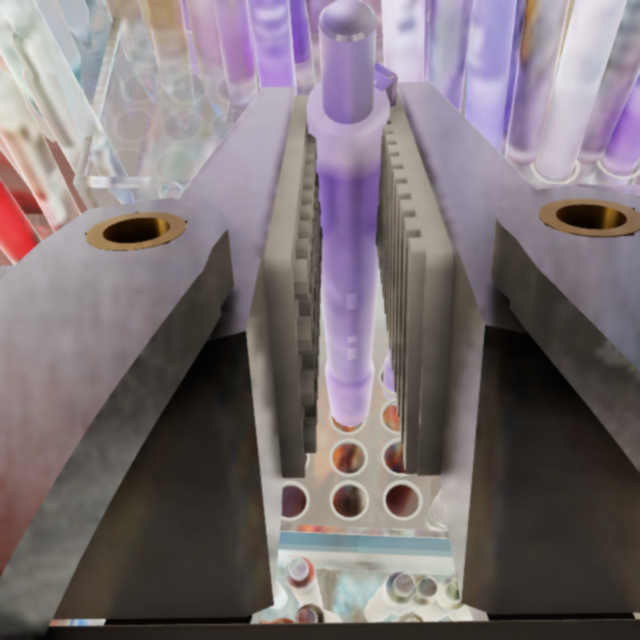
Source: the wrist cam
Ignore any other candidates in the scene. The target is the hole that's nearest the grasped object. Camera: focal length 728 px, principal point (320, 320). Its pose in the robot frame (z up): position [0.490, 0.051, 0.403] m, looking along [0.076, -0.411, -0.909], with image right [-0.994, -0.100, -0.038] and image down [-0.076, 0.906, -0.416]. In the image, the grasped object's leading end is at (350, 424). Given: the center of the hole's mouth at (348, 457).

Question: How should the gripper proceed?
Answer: Shift the grasped object 0.4 cm up in the image. Then slide it straight in.

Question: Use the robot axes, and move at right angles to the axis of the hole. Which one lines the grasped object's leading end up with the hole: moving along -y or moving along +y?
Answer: -y

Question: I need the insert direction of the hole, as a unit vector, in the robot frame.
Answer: [0.00, 0.00, -1.00]

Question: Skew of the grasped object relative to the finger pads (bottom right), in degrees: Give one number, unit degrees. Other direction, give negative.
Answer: 0

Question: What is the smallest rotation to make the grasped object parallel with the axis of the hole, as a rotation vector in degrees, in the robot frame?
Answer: [0, 0, 0]

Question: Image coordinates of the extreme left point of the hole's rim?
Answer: (332, 457)

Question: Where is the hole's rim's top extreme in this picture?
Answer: (348, 441)

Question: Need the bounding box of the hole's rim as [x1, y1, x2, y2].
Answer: [332, 441, 364, 473]

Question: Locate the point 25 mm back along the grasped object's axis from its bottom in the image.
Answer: (349, 396)

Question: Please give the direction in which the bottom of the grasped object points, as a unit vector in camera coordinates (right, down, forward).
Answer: [0.04, 0.42, 0.91]

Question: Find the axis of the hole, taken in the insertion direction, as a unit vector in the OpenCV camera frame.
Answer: [0.04, 0.42, 0.91]

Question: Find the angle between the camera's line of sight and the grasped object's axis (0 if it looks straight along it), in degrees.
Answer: 16

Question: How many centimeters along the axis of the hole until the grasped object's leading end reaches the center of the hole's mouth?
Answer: Can't tell exactly when looking along the axis: about 4.1 to 6.8 cm. A look from the side would settle it.

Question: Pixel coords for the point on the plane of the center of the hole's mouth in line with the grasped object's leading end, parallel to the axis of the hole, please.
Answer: (350, 468)

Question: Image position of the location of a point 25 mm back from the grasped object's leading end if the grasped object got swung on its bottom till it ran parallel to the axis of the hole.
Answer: (349, 396)
